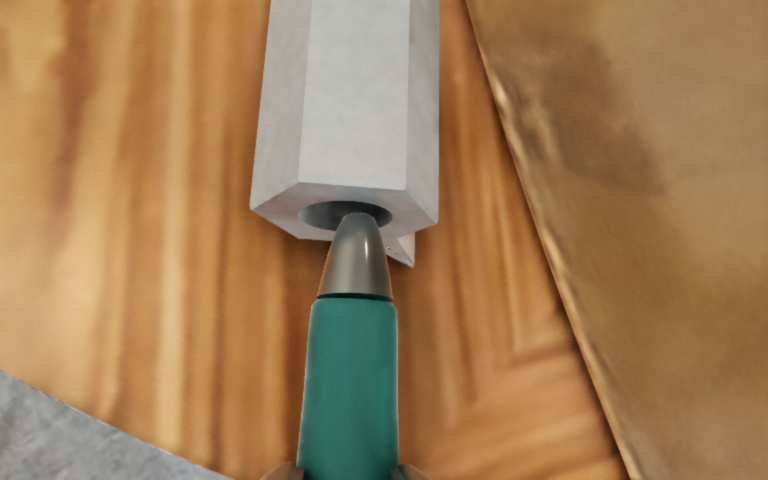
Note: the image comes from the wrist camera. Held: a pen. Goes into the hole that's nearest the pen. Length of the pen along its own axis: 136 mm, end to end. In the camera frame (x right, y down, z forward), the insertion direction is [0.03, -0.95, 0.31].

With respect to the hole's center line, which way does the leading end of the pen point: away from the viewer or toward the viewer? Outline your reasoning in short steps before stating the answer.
If it were straight, the pen would be seen about 70° from end-on
It's seen about 73° from end-on
Its rear end leans 73 - 70 = 3° away from the viewer, so its leading end points toward the viewer
=> Toward
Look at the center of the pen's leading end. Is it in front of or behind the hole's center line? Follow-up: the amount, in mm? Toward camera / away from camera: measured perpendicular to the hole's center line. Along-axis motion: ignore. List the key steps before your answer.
Leading end at (358, 215), hole at (345, 217)
Gap along the axis ≈ 1.2 mm
Pushed straight in, it lands at (359, 206)
Its miss has a component of 11.8 px toward the viewer
Scale that way ≈ 2.85 px/mm
Offset = 11.8 / 2.85 = 4.1 mm
=> 4.1 mm in front
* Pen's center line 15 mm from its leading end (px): (353, 342)
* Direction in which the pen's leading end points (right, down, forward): [0.03, -0.97, 0.25]
